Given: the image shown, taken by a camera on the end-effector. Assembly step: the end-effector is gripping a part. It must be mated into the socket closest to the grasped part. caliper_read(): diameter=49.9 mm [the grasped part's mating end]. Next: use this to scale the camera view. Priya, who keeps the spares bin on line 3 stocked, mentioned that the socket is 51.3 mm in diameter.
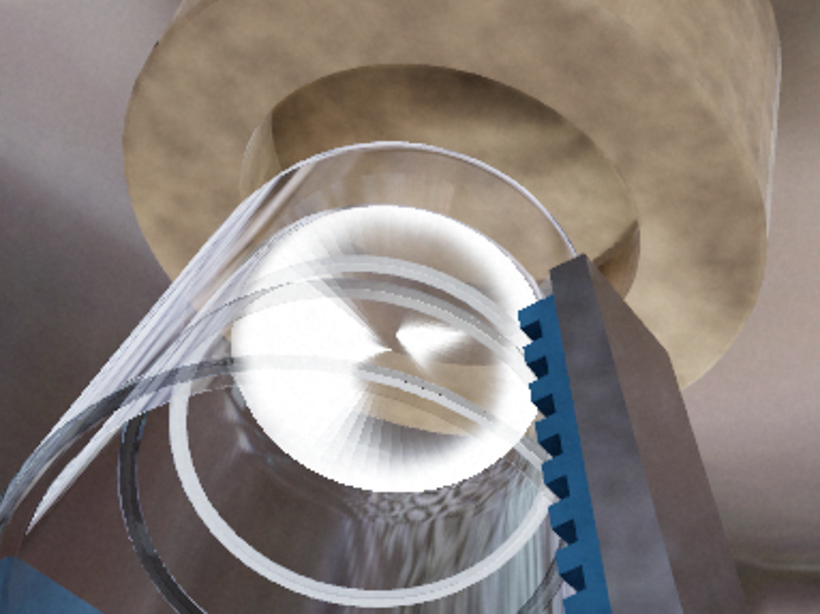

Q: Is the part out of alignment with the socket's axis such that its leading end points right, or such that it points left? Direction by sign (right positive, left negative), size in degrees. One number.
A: -1.2
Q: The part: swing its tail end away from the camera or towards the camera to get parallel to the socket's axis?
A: Away
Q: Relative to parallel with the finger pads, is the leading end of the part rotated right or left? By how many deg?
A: 1.4° left
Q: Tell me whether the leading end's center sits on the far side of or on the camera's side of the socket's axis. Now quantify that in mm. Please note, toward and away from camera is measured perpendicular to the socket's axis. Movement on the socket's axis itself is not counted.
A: 4 mm to the far side
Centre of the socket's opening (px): [437, 225]
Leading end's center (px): [400, 318]
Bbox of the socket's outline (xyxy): [240, 64, 639, 365]
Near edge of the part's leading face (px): [454, 146]
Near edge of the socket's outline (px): [485, 77]
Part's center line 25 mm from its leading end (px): [368, 431]
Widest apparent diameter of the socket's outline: 409 px
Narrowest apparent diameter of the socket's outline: 288 px
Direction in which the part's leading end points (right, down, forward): [0.03, -0.28, 0.96]
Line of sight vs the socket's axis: 45.9°
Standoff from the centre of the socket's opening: 12 mm
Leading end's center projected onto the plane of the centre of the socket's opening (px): [423, 246]
